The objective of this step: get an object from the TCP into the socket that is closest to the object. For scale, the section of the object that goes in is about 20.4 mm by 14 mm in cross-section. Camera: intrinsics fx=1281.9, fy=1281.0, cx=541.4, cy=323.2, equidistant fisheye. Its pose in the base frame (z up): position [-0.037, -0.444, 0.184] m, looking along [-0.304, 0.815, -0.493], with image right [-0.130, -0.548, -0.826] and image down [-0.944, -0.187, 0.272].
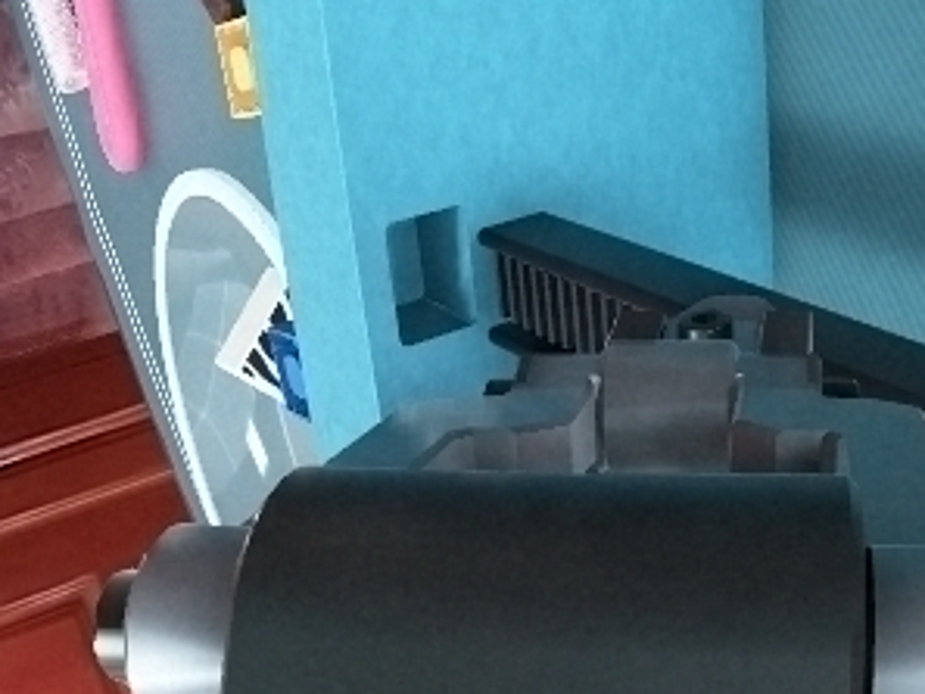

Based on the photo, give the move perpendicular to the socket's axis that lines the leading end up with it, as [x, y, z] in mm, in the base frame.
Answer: [3.5, -0.3, 14.4]
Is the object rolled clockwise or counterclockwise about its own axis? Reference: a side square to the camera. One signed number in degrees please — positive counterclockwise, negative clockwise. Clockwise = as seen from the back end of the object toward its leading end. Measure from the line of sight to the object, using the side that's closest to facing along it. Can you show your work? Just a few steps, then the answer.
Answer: Across its leading end, its midline runs from (508,217) to (520,332)
Square to the camera, that would run from (538,219) to (490,332)
So it's rolled about 34° counterclockwise
Final answer: 34
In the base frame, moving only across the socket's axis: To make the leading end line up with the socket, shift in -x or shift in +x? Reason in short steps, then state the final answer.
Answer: Move down in the image ≈ 5.5 mm, along [-0.81, 0.06, 0.58]
Move away from the camera ≈ -13.8 mm, along [-0.58, 0.05, -0.81]
x: 5.5 × -0.81 + -13.8 × -0.58 = 3.5 mm
Final answer: +x
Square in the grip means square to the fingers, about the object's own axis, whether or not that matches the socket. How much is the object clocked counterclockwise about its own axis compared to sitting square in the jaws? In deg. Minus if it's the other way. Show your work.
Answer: Across its leading end, its midline runs from (508,217) to (520,332)
Square in the fingers, that would run from (509,217) to (519,332)
So it's rolled about 1° counterclockwise
Final answer: 1
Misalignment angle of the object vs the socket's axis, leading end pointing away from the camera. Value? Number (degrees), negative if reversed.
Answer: -1
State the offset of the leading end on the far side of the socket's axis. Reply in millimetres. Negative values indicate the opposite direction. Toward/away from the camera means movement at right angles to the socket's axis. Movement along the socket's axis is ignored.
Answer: 13.8
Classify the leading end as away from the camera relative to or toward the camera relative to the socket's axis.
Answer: away
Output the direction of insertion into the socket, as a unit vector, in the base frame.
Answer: [0.08, 1.00, 0.00]
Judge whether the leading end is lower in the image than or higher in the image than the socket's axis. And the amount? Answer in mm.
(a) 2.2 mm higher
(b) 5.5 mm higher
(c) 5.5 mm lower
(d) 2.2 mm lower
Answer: b
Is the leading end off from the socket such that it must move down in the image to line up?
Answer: yes
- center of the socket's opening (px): (432,276)
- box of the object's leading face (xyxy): [472, 208, 553, 344]
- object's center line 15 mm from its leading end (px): (566,298)
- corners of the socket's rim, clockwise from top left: (383,224), (464,202), (478,323), (401,349)
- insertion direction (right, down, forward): [-0.56, -0.26, 0.79]
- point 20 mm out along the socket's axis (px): (497,306)
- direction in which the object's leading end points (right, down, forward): [-0.57, -0.26, 0.78]
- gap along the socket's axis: 1.7 mm
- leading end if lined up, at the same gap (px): (437,278)
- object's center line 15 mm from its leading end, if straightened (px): (565,298)
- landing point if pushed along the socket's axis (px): (509,273)
